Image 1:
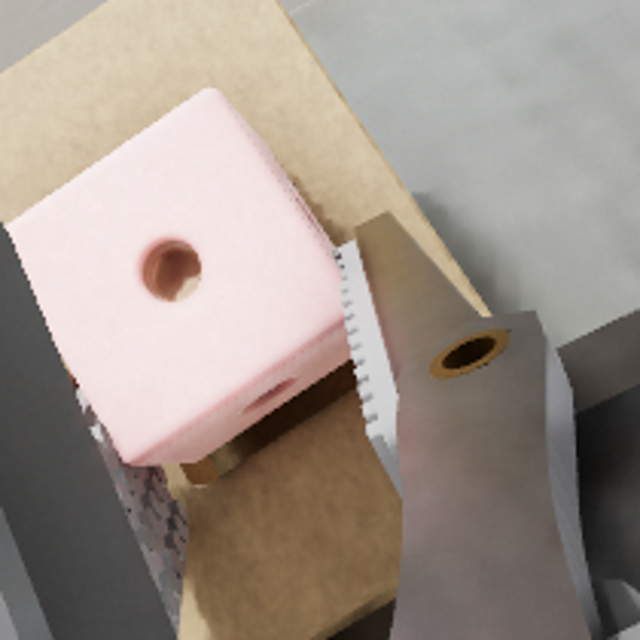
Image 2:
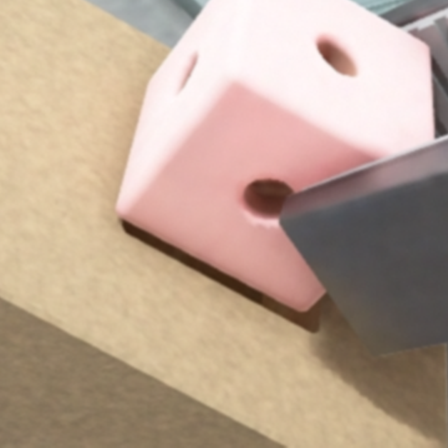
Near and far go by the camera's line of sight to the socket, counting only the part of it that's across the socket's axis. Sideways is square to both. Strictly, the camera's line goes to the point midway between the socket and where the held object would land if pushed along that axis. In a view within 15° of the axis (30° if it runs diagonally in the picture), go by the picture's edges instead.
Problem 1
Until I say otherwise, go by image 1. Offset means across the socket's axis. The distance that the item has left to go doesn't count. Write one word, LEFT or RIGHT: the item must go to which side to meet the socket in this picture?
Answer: RIGHT
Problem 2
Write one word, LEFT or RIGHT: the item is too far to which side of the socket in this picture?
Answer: LEFT
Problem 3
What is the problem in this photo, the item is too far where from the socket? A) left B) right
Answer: A
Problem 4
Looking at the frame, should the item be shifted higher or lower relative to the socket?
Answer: Lower
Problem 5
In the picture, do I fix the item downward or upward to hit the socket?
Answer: Fix it downward in the picture.
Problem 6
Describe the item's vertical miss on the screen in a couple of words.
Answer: Too far up
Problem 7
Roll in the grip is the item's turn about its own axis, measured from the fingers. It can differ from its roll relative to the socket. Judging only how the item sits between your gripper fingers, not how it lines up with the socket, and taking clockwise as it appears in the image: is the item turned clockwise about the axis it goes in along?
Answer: No
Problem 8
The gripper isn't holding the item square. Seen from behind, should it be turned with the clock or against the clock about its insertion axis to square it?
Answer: It should be turned with the clock.
